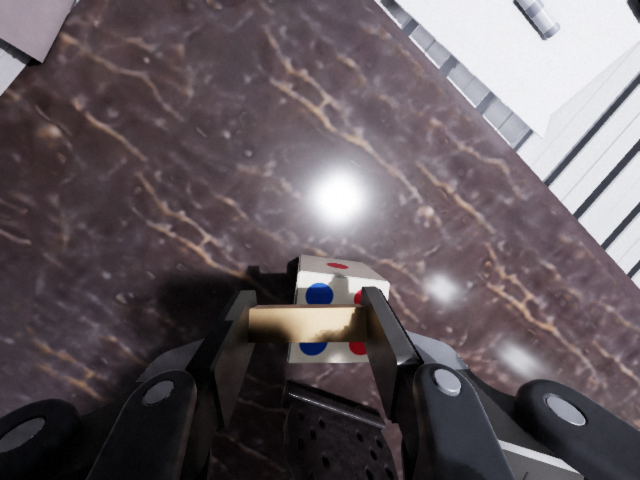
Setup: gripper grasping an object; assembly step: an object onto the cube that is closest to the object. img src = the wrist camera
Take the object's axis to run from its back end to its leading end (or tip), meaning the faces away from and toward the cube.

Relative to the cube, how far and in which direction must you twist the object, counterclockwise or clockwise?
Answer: Twist it 3° clockwise.
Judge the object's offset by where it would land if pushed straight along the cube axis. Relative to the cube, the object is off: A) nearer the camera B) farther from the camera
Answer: A
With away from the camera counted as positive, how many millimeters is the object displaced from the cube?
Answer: -18.5 mm
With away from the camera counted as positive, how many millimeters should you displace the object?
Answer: 18.5 mm
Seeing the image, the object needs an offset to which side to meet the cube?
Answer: The right
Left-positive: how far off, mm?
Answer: 15.2 mm
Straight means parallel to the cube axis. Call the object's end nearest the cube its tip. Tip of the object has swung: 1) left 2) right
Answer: 1
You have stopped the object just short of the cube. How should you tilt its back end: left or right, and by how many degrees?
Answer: Left, 4°
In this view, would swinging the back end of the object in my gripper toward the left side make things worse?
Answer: No
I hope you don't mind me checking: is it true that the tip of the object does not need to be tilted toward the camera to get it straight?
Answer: No
